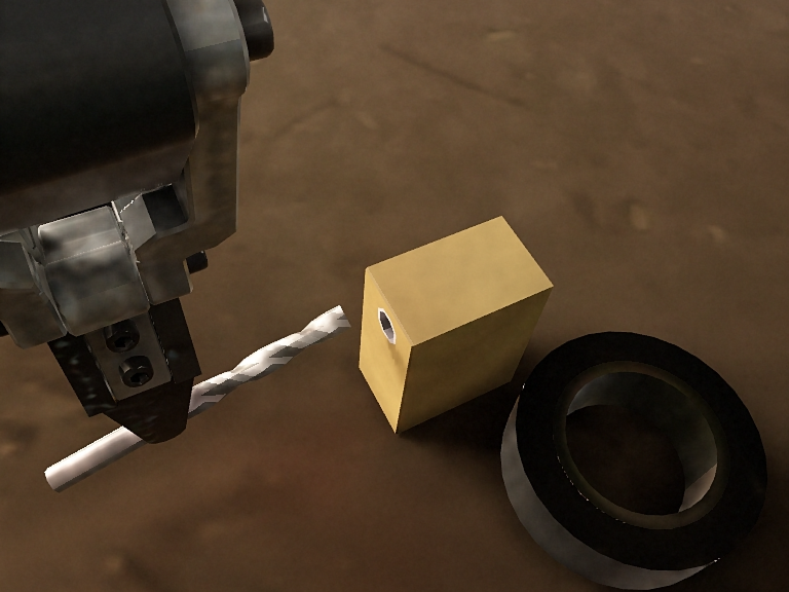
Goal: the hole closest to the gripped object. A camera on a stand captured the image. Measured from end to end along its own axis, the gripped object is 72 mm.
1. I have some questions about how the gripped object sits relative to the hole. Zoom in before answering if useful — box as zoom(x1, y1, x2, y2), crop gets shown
zoom(230, 230, 440, 440)
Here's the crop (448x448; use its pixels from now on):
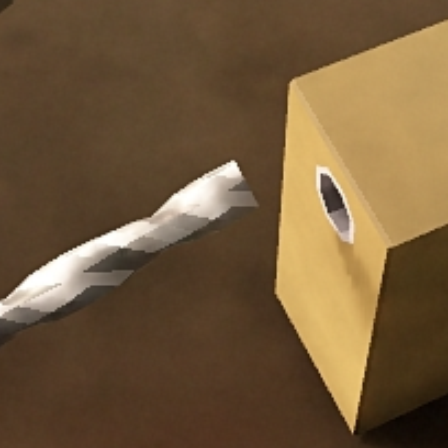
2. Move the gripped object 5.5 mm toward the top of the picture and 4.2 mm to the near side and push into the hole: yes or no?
No. That move goes the wrong way. Tilt the gripped object's tail end 7.2 degrees toward the top of the picture and 11.1 degrees to the near side, pivoting on its leading end. Move the gripped object 5.5 mm toward the bottom of the picture and 4.2 mm to the near side. Then slide it straight in.
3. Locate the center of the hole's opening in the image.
(334,204)
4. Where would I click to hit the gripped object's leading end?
(246,183)
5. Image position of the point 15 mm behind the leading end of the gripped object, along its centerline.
(120,254)
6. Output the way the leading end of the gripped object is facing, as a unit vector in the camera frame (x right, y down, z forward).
[0.87, -0.49, 0.12]
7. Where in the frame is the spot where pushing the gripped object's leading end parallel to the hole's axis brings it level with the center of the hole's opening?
(304,160)
